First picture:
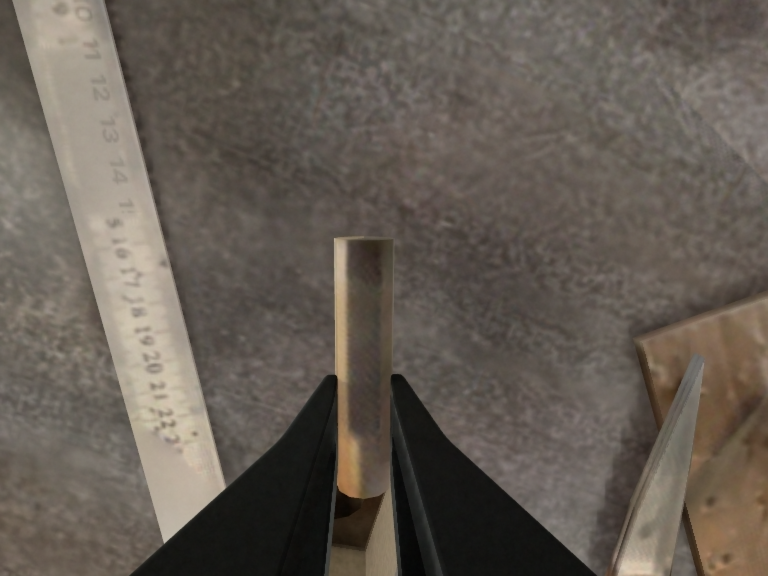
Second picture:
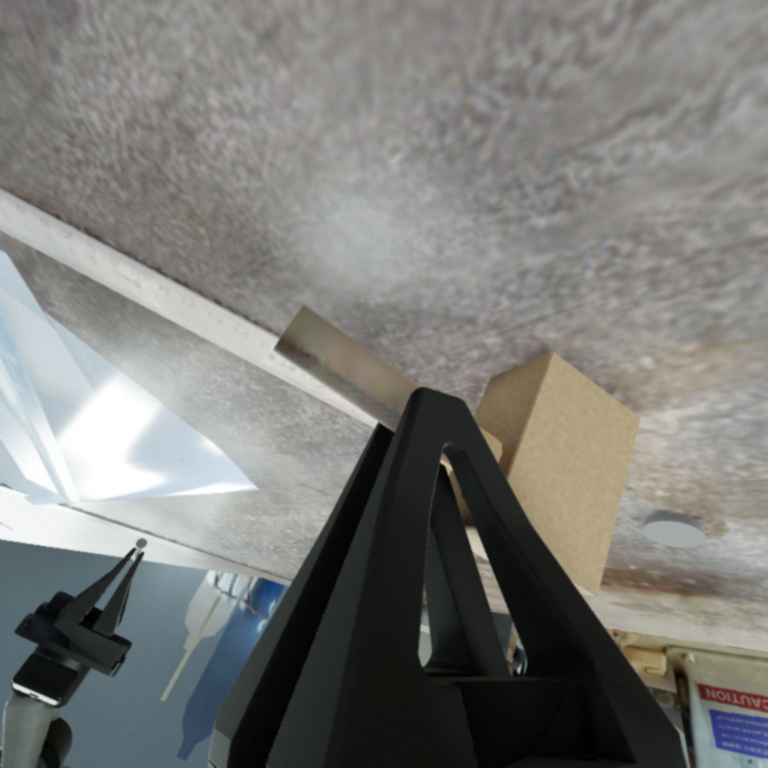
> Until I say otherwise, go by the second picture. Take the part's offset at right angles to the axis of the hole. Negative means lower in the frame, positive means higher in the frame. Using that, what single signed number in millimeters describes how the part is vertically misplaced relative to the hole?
+4.3 mm
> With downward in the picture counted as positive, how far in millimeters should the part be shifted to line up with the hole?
+4.3 mm
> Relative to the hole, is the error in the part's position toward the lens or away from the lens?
Toward the lens
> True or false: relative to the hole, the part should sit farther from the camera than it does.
True
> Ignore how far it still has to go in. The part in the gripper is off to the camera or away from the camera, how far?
To the camera, 7.0 mm.
